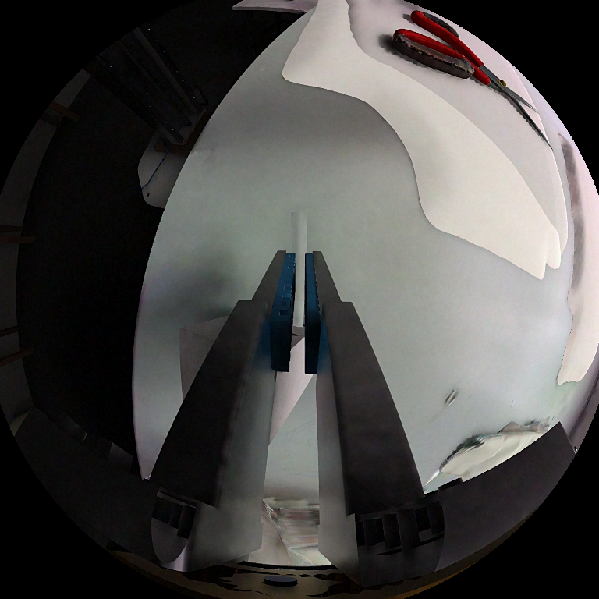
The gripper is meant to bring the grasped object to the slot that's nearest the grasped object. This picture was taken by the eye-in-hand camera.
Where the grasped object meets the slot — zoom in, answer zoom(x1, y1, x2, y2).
zoom(250, 260, 350, 360)
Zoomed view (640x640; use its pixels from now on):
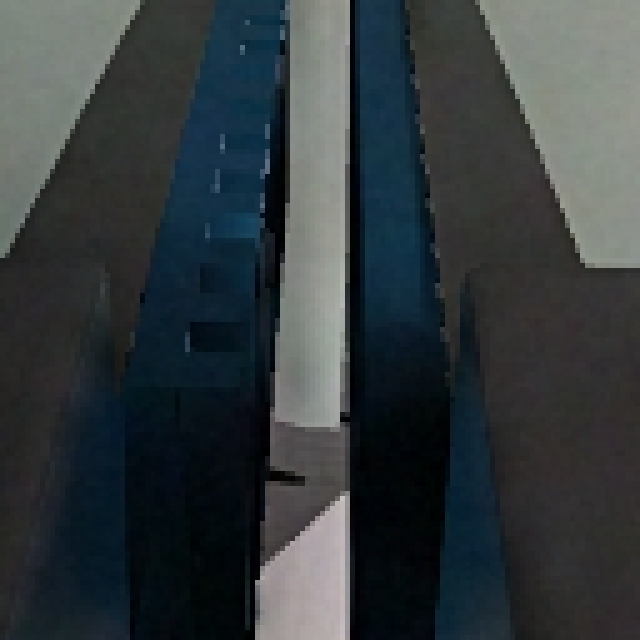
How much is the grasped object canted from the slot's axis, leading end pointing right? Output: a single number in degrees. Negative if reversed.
8
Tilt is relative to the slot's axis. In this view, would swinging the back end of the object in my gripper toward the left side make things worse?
Yes
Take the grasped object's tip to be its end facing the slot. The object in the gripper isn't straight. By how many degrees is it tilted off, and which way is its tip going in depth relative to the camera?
9°, tip away from the camera
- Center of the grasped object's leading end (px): [304, 423]
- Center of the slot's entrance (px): [243, 470]
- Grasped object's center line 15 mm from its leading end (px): [305, 214]
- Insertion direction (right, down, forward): [-0.15, 0.98, 0.13]
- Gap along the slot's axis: 4.3 mm
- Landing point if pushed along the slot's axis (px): [295, 482]
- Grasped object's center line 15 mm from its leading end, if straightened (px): [337, 210]
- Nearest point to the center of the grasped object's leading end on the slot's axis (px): [251, 412]
